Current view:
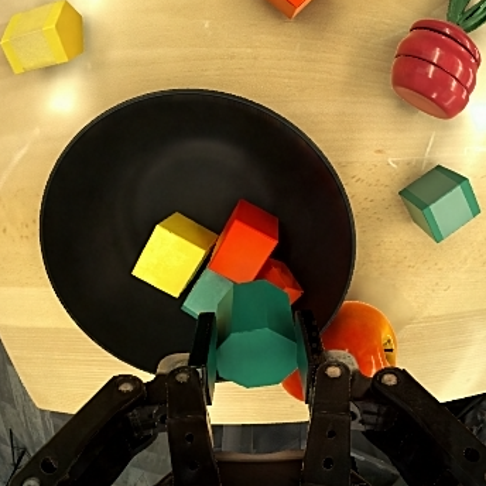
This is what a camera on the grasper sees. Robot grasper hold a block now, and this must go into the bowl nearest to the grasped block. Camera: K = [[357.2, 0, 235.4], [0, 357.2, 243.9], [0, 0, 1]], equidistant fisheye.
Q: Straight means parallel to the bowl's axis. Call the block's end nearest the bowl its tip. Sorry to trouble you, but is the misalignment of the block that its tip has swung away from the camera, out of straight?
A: No

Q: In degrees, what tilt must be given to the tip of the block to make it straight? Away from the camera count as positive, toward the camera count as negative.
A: +4°

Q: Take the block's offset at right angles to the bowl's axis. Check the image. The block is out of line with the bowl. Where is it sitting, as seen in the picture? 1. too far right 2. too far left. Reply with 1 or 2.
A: 1

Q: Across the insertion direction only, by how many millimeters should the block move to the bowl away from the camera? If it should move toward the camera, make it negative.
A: -19 mm
